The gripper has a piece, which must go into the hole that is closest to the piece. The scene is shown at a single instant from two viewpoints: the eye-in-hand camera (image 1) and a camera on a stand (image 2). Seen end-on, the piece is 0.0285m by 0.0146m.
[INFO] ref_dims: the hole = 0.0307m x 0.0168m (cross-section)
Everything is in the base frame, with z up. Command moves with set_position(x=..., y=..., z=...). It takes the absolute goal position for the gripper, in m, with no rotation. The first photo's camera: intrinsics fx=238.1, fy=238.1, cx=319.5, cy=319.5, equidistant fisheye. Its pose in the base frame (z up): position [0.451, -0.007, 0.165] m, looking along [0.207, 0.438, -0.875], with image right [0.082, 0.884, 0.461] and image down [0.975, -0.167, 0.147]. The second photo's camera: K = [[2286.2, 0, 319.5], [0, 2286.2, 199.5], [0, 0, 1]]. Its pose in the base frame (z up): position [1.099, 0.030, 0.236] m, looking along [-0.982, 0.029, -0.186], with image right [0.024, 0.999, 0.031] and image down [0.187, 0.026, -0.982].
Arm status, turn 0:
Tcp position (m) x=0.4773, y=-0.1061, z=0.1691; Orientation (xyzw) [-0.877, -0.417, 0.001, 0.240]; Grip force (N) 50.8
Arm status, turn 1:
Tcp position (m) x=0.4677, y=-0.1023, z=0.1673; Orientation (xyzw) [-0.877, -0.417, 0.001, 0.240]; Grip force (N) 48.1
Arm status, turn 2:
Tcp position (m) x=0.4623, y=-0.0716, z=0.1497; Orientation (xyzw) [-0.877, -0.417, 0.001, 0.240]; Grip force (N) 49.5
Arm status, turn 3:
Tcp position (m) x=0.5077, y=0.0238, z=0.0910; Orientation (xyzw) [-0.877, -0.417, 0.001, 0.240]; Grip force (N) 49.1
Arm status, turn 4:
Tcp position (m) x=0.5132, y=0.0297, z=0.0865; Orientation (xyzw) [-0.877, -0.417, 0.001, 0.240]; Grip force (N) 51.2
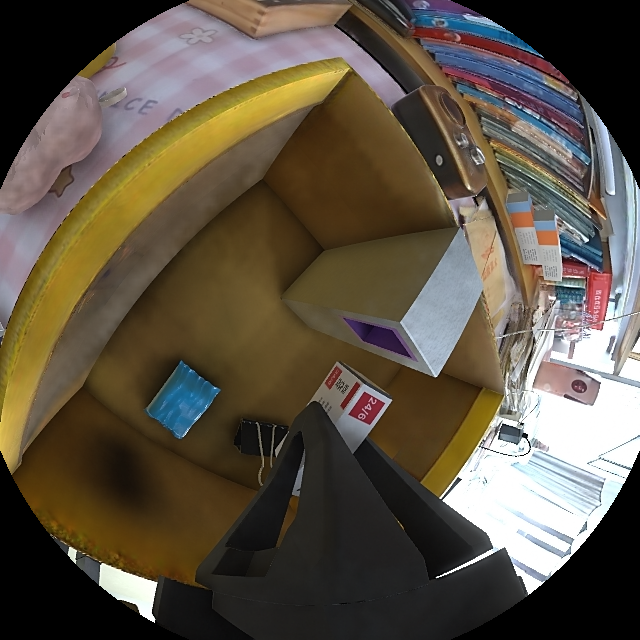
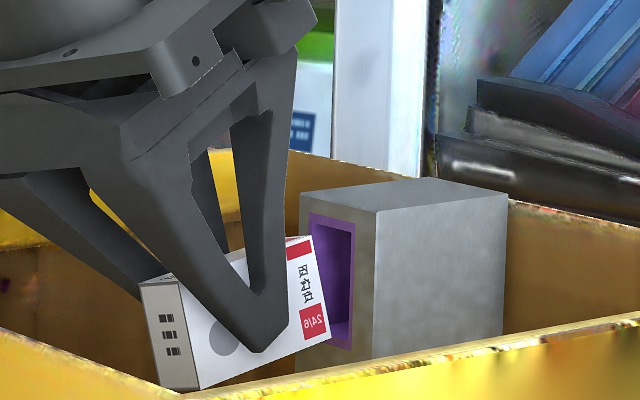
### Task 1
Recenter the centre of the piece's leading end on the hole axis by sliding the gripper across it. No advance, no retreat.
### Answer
set_position(x=0.5079, y=0.0254, z=0.0849)
